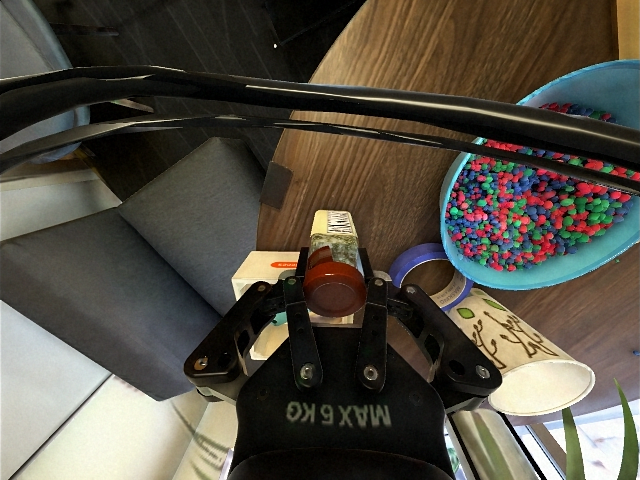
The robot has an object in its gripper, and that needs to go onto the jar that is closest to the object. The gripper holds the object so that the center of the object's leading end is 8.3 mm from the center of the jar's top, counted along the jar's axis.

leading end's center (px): x=333, y=285
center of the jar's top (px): x=333, y=276
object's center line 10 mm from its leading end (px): x=334, y=296
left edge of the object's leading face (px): x=303, y=285
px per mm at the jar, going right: 1.3
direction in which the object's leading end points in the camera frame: [0.04, -0.55, 0.83]
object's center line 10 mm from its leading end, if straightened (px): x=334, y=294
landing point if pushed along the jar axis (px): x=333, y=278
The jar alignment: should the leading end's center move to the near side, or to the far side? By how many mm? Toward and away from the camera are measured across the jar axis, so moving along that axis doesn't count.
1.8 mm to the near side
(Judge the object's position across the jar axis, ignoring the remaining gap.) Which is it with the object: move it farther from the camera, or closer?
Move it closer to the camera, 1.8 mm.
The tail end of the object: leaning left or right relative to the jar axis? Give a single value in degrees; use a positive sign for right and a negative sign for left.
-1
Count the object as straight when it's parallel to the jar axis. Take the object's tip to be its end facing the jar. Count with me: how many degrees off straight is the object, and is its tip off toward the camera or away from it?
8 degrees, toward the camera.
